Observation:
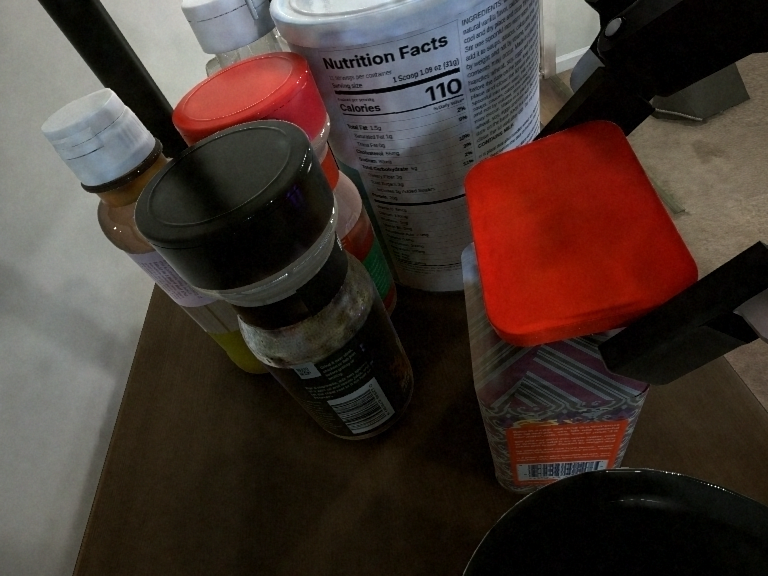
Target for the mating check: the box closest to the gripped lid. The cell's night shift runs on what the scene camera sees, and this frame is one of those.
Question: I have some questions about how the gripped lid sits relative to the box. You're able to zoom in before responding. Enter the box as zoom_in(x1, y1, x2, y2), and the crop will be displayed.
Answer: zoom_in(318, 80, 768, 530)
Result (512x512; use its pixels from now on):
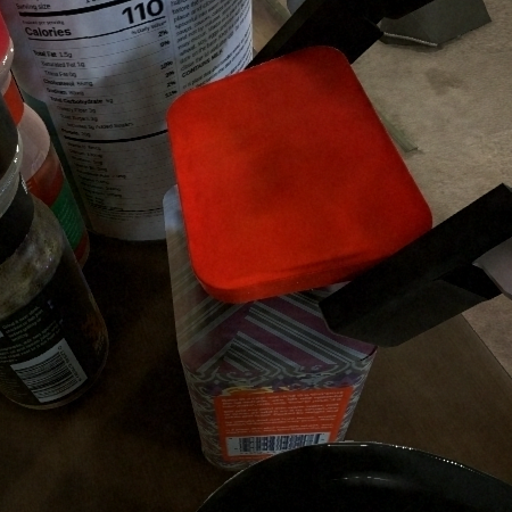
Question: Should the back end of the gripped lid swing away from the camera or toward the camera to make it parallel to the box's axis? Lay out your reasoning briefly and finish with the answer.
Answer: If it were straight, the gripped lid would be seen about 45° from end-on
It's seen about 40° from end-on
Its back end leans 45 - 40 = 5° toward the camera, so its bottom points away from the camera
Answer: away
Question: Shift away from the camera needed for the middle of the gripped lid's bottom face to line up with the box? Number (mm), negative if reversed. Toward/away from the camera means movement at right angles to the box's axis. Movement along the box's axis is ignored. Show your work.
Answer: Bottom at (277, 173), box at (254, 256)
Gap along the axis ≈ 22.7 mm
Pushed straight on, it lands at (274, 234)
Its miss has a component of 22.8 px away from the camera
Scale that way ≈ 2.99 px/mm
Offset = 22.8 / 2.99 = 7.6 mm
Answer: -7.6
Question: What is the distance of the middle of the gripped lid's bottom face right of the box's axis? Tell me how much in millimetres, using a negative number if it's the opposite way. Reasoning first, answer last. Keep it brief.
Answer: Bottom at (277, 173), box at (254, 256)
Gap along the axis ≈ 22.7 mm
Pushed straight on, it lands at (274, 234)
Its miss has a component of 20.0 px right
Scale that way ≈ 4.04 px/mm
Offset = 20.0 / 4.04 = 5.0 mm
Answer: 5.0
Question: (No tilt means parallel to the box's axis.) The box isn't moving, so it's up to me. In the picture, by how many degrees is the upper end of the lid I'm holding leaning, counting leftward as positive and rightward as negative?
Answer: 9°
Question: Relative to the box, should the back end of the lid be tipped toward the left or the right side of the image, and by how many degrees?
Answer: Toward the right side, 9 degrees
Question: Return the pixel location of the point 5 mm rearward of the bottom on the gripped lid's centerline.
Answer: (274, 159)
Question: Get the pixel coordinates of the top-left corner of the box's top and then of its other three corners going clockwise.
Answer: (158, 187), (308, 159), (394, 357), (185, 379)
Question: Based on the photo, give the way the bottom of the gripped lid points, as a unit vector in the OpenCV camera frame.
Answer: [0.43, 0.54, 0.73]
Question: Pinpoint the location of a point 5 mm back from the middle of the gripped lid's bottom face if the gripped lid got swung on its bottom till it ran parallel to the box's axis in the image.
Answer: (277, 157)
